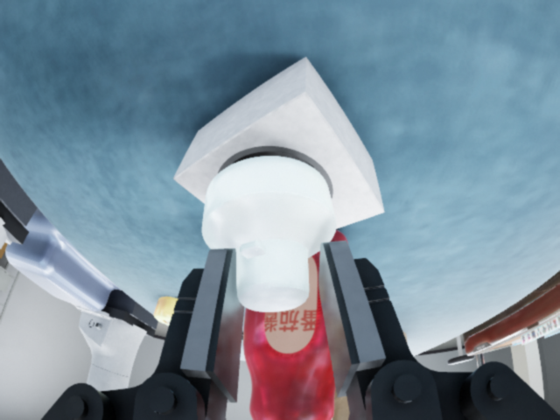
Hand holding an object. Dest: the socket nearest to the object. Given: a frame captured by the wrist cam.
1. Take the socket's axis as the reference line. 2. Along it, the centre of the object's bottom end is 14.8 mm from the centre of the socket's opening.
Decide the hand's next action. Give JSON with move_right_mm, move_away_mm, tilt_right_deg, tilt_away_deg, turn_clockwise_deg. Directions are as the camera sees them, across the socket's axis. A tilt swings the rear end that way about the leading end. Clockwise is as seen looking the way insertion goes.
{"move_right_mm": 1.8, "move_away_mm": 11.9, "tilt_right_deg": -9, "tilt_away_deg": -2, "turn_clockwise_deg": 0}
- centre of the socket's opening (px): (273, 193)
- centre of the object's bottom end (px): (267, 201)
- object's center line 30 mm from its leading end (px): (272, 285)
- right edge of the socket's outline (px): (325, 201)
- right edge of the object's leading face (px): (326, 202)
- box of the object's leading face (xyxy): [206, 154, 328, 233]
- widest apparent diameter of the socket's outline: 105 px
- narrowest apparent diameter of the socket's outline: 73 px
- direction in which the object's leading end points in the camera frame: [-0.07, -0.80, 0.59]
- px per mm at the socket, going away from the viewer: 1.6
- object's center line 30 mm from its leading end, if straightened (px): (255, 282)
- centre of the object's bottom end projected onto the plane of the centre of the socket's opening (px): (272, 171)
